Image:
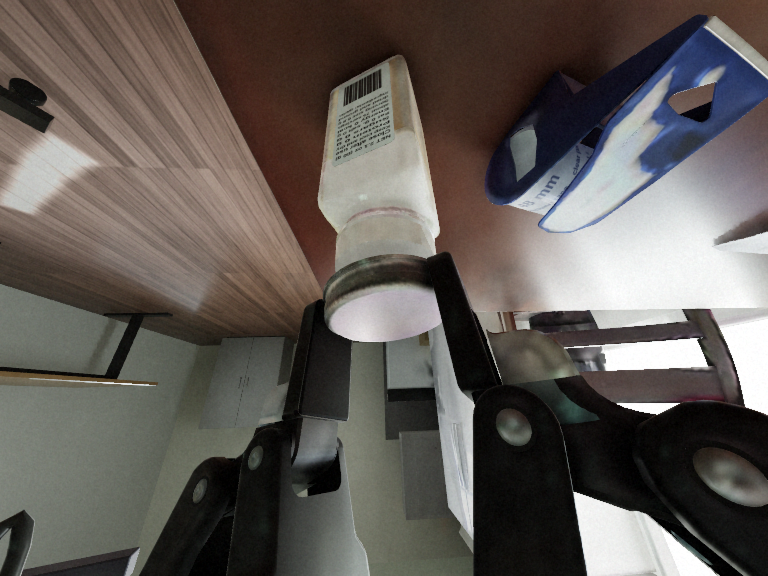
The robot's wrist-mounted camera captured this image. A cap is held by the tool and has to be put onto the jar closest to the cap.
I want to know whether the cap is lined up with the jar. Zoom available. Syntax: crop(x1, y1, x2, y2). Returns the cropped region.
crop(330, 160, 550, 380)
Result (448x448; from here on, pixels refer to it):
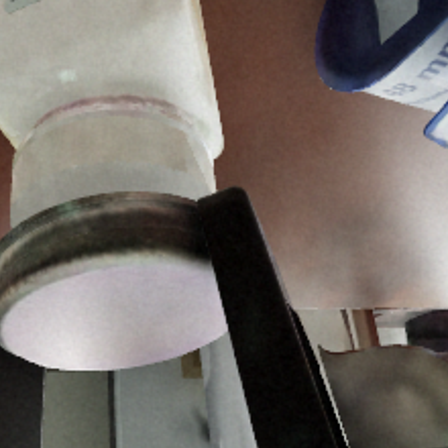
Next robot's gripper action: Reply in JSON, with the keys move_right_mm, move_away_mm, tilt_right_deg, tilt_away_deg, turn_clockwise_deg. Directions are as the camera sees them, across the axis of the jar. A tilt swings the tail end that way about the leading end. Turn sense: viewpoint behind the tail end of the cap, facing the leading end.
{"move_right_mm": 0.3, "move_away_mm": 0.3, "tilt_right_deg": -4, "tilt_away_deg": 7, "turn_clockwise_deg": 0}
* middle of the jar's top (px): [114, 224]
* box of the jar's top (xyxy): [10, 161, 217, 266]
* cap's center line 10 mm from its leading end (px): [120, 323]
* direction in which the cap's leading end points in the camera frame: [-0.10, -0.84, 0.53]
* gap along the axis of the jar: 9.9 mm
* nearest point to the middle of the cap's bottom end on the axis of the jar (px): [115, 272]
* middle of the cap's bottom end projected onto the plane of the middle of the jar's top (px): [112, 223]
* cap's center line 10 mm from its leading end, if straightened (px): [116, 325]
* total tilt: 8°
